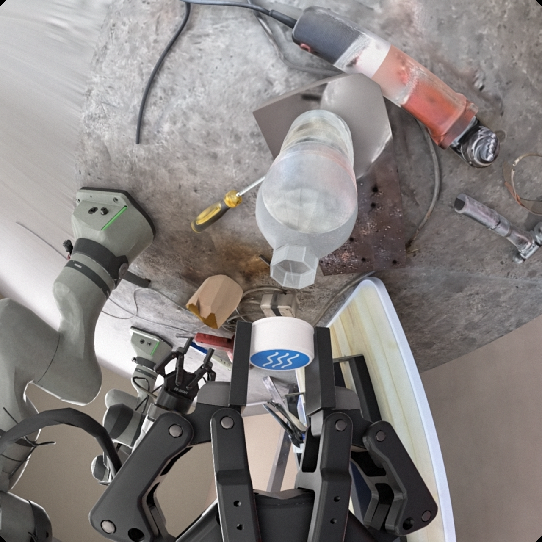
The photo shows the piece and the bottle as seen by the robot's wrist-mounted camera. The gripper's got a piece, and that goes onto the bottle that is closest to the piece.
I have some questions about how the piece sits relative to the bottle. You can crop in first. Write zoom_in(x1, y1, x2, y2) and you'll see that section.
zoom_in(180, 230, 360, 410)
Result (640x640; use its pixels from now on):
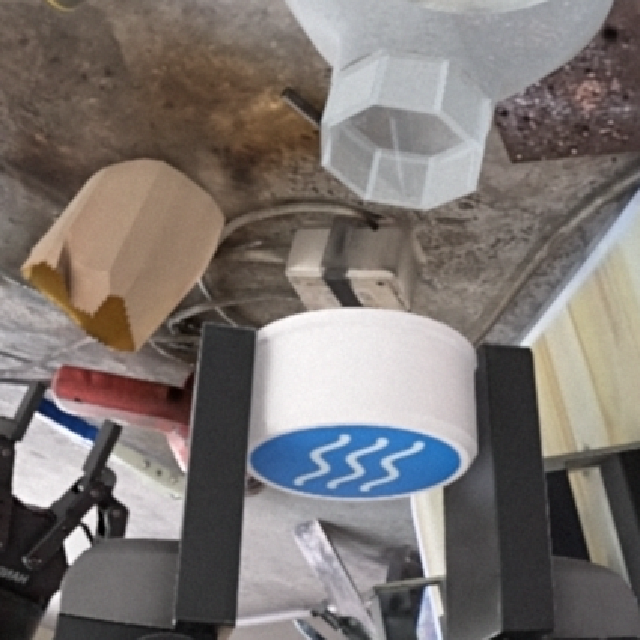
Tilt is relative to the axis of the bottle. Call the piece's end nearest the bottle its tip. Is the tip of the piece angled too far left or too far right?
Too far left
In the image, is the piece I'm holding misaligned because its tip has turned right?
No
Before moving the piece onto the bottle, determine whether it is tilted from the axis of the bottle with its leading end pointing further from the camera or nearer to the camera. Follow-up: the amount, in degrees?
Further, 1°
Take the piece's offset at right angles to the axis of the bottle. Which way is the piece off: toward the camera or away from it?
Away from the camera, 3.2 mm.
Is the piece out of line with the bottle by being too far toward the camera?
No
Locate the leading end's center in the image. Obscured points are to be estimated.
(357,367)
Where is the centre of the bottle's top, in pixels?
(400,157)
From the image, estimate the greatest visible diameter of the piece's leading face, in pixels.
239 px
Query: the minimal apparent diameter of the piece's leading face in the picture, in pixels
107 px
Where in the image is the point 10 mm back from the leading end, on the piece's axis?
(356,436)
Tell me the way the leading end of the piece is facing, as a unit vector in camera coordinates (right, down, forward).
[0.03, -0.76, 0.65]
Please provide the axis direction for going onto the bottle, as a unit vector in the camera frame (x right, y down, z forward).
[0.21, -0.75, 0.63]
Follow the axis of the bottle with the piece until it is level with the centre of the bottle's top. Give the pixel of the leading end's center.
(399,170)
